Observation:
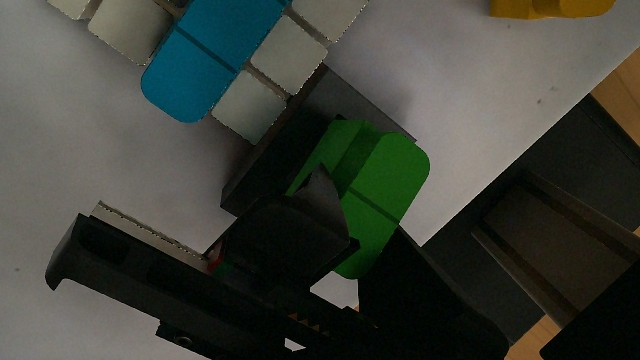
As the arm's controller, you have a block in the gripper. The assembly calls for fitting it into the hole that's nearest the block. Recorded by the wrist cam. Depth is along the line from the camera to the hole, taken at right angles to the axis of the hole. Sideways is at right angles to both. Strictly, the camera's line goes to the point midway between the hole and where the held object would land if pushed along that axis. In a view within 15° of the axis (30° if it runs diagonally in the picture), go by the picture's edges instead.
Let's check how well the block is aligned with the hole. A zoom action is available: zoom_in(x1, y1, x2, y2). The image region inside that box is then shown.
zoom_in(240, 70, 500, 330)
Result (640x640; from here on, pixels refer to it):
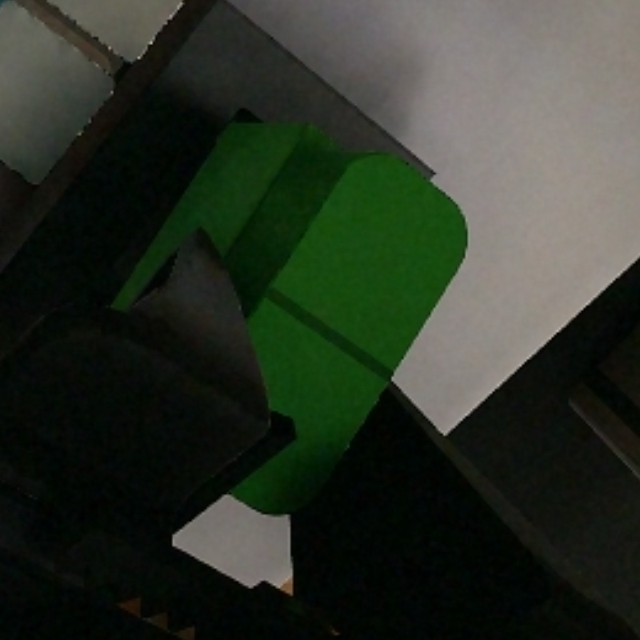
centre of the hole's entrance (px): [204, 267]
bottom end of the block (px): [205, 283]
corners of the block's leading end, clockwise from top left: [230, 120], [334, 199], [180, 442], [66, 373]
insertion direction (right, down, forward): [-0.15, -0.38, 0.91]
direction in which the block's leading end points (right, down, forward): [-0.34, -0.13, 0.93]
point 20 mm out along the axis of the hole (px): [220, 304]
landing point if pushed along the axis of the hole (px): [196, 261]
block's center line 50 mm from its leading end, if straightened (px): [251, 400]
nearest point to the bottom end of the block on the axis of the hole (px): [214, 289]

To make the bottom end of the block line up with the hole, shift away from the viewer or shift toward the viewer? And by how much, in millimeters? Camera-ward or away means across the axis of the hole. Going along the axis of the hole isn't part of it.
away, 2.1 mm

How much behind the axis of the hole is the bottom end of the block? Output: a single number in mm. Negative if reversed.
-2.1

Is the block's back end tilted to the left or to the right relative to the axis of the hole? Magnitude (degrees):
right, 16°

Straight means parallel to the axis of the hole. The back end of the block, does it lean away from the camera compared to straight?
No
